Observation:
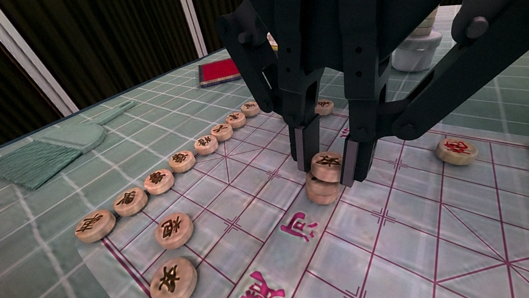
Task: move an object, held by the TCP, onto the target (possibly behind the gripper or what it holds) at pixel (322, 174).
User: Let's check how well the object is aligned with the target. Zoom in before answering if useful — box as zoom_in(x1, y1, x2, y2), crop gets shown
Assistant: zoom_in(270, 110, 370, 210)
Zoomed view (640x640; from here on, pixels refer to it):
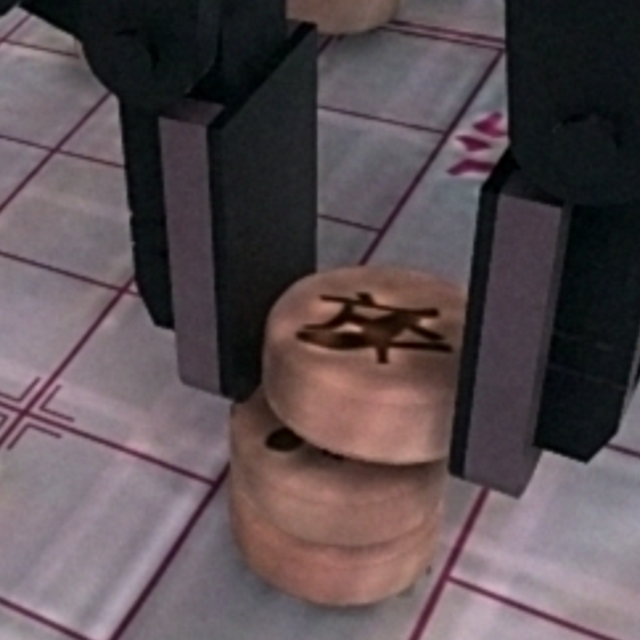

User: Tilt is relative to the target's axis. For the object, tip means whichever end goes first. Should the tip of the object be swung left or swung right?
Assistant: It should be swung right.

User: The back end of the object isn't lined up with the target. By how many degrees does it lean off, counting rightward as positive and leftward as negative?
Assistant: +2.7°

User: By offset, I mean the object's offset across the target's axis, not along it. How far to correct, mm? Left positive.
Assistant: 4.0 mm

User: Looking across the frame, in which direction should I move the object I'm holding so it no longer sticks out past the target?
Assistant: To the left.

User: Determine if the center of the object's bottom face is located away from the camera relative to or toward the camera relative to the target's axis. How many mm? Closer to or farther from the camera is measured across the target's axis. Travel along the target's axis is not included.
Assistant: Toward, 2.0 mm

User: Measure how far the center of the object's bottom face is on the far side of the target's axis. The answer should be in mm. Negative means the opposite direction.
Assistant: -2.0

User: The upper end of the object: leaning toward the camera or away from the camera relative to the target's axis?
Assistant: Away

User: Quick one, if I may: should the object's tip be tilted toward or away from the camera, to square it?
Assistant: Away
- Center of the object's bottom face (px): (377, 396)
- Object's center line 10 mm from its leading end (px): (385, 321)
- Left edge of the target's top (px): (229, 402)
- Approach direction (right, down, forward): [0.15, 0.77, 0.62]
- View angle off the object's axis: 53.5 degrees
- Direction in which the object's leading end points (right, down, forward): [0.07, 0.86, 0.51]
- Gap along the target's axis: 4.8 mm
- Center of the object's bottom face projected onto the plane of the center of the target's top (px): (375, 426)
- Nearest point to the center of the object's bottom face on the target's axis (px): (340, 380)
